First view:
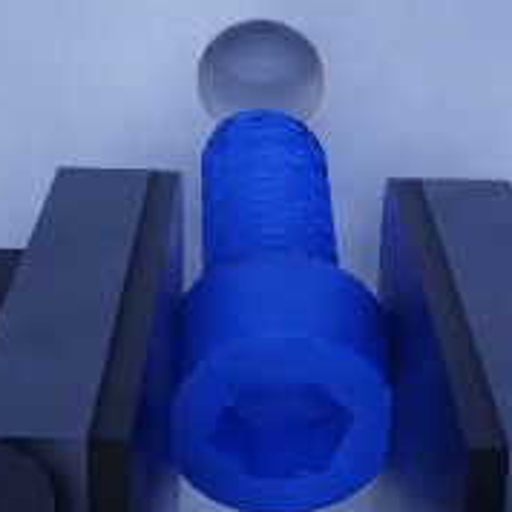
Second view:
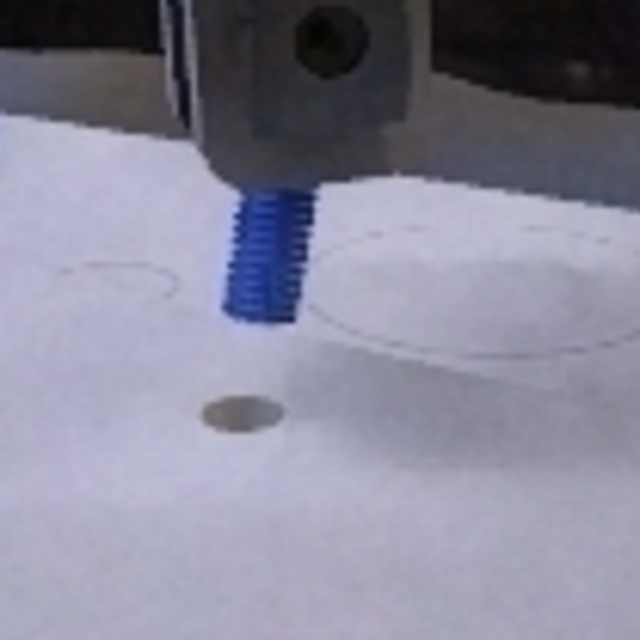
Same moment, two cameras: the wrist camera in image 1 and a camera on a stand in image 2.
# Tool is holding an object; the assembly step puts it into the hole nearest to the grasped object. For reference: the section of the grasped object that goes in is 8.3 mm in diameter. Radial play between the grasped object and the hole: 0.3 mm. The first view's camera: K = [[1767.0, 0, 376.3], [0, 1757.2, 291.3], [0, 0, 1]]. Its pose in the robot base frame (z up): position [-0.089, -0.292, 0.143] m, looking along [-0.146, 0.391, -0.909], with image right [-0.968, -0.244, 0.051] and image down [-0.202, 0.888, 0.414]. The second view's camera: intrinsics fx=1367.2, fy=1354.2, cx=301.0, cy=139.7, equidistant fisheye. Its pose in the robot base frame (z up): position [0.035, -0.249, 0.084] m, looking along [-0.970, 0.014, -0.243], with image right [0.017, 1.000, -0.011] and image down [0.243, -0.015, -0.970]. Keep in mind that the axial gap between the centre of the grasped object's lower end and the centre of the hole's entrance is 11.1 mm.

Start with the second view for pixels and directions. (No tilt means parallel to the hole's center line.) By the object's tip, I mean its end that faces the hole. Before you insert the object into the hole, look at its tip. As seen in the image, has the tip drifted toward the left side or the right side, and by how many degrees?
The left side, 10 degrees
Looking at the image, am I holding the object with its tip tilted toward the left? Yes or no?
Yes
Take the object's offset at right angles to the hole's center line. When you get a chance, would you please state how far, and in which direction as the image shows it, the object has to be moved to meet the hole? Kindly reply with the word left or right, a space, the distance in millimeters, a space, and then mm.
left 2 mm
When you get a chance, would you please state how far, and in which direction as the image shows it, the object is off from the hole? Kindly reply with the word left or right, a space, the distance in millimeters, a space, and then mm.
right 2 mm
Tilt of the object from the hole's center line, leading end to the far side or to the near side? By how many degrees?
Near side, 5°
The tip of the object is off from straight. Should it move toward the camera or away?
away
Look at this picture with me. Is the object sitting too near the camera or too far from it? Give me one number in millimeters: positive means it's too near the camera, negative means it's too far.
-1 mm
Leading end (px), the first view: (264, 161)
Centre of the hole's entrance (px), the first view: (260, 81)
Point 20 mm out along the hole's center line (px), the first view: (258, 179)
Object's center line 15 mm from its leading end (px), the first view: (274, 289)
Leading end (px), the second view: (259, 314)
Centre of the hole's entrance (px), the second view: (243, 412)
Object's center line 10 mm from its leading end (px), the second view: (274, 222)
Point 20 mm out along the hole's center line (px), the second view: (238, 236)
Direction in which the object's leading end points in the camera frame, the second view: [-0.16, 0.98, 0.15]
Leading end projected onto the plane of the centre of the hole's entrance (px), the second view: (261, 409)
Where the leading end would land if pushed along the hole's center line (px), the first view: (265, 108)
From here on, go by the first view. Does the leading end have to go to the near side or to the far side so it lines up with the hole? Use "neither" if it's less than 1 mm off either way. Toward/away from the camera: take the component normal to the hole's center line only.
Near side
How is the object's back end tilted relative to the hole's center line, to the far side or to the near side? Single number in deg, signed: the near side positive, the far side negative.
-11
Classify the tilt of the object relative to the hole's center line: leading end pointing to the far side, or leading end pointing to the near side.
Near side
